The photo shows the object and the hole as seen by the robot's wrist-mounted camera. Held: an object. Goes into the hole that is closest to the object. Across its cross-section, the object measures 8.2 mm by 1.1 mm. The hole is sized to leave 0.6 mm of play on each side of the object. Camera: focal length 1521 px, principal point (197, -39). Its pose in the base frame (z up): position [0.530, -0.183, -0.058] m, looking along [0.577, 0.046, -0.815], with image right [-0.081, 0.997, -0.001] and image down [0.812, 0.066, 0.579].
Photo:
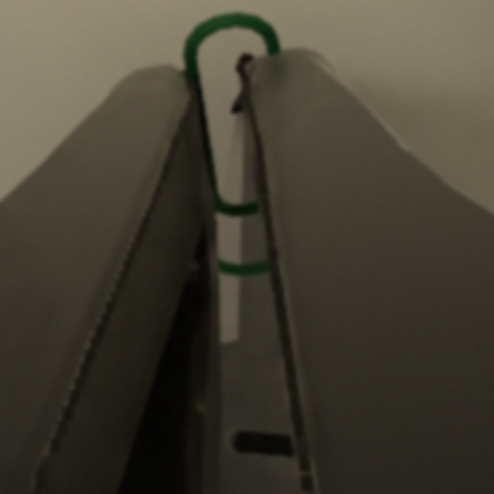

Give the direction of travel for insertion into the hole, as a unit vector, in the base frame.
[1.00, -0.05, 0.00]
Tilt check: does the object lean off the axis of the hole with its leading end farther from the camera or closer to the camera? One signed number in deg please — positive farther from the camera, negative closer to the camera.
12
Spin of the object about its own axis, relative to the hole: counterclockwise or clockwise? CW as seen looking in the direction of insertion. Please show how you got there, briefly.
Across its leading end, its midline runs from (218, 279) to (291, 266)
Matched to the hole, that would run from (218, 274) to (291, 270)
So it's rolled about 8° counterclockwise
Answer: Counterclockwise
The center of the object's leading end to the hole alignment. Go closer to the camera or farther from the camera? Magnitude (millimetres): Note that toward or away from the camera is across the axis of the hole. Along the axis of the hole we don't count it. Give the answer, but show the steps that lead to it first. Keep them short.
Leading end at (255, 272), hole at (285, 445)
Gap along the axis ≈ 12.7 mm
Pushed straight in, it lands at (233, 371)
Its miss has a component of 58.0 px farther from the camera
Scale that way ≈ 9.19 px/mm
Offset = 58.0 / 9.19 = 6.3 mm
Answer: Closer, 6.3 mm
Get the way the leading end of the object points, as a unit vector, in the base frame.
[0.97, 0.19, -0.15]
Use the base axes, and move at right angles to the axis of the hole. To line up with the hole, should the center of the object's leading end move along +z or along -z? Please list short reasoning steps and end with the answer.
Move right ≈ 5.9 mm, along [0.05, 0.97, 0.22]
Move farther from the camera ≈ -6.3 mm, along [0.01, 0.22, -0.98]
z: 5.9 × 0.22 + -6.3 × -0.98 = 7.5 mm
Answer: +z
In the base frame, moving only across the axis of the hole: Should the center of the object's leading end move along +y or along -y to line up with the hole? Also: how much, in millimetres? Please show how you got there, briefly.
Move right ≈ 5.9 mm, along [0.05, 0.97, 0.22]
Move farther from the camera ≈ -6.3 mm, along [0.01, 0.22, -0.98]
y: 5.9 × 0.97 + -6.3 × 0.22 = 4.3 mm
Answer: +y, 4.3 mm
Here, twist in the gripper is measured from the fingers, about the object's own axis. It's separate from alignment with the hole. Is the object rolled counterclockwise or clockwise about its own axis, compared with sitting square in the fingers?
Counterclockwise
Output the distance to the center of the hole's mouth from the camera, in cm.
13.6 cm
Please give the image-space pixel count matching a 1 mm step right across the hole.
11.8
